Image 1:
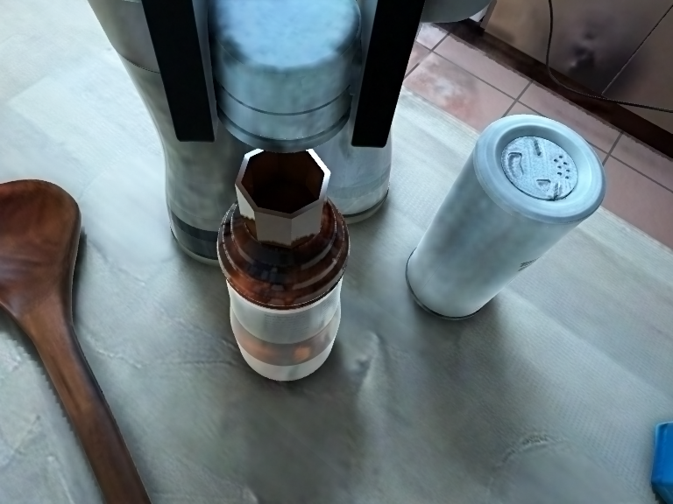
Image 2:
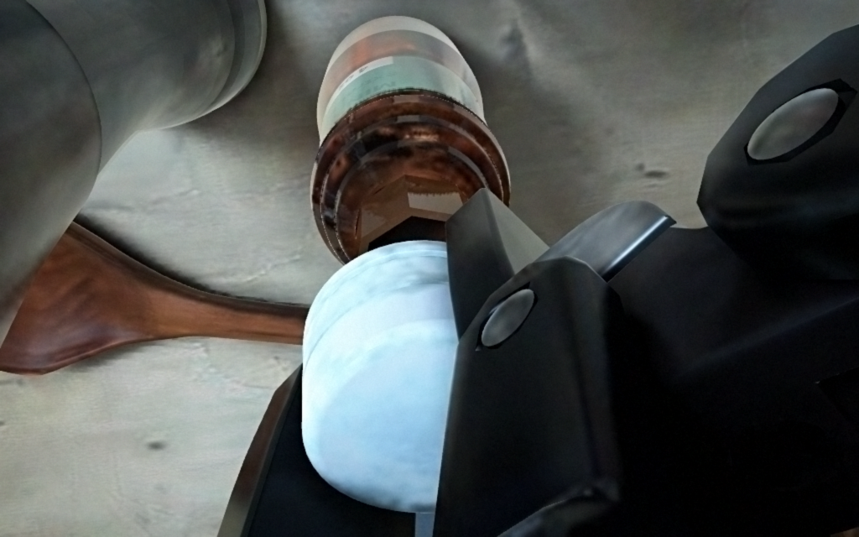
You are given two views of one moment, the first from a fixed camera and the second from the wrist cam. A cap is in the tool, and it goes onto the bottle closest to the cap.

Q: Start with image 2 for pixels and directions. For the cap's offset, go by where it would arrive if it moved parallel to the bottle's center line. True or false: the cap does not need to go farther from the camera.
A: False

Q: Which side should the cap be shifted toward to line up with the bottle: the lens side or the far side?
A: the far side

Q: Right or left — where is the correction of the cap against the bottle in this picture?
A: Right

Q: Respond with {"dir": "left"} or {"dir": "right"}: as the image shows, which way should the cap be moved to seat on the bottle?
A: {"dir": "right"}

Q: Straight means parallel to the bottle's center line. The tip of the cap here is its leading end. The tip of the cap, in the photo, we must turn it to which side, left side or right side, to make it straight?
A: right
